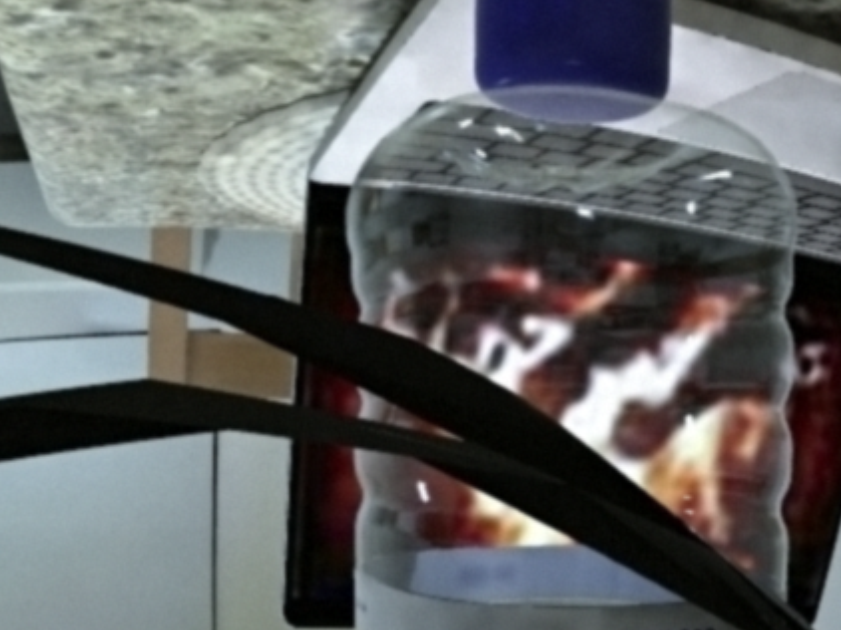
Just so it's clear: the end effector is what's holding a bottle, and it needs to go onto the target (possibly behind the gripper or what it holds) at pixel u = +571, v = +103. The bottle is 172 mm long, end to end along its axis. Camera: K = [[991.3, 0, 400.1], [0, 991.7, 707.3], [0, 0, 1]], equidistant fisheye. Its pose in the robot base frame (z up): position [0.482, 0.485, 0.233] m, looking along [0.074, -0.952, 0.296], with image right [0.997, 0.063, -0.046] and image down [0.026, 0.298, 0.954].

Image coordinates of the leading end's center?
[564, 135]
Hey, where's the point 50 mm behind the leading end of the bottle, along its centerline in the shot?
[567, 462]
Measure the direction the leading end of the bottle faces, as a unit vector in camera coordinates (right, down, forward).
[-0.01, -0.96, -0.28]
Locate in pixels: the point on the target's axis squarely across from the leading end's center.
[569, 150]
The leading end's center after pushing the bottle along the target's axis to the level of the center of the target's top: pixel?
[566, 86]
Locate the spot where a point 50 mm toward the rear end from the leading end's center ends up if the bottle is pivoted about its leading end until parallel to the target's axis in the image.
[547, 461]
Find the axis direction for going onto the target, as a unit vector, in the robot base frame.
[0.00, 0.00, -1.00]
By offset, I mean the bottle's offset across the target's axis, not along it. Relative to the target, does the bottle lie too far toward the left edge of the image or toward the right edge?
It lies too far toward the left edge.
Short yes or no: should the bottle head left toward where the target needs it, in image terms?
No
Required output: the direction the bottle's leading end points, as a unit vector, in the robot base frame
[-0.06, -0.02, -1.00]
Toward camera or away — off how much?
9 mm toward the camera.
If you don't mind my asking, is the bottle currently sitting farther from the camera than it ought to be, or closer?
closer
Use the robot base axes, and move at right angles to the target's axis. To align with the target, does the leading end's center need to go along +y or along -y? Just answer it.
-y
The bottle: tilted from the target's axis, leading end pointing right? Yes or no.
No
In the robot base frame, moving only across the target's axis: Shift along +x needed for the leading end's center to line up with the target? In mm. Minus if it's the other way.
3
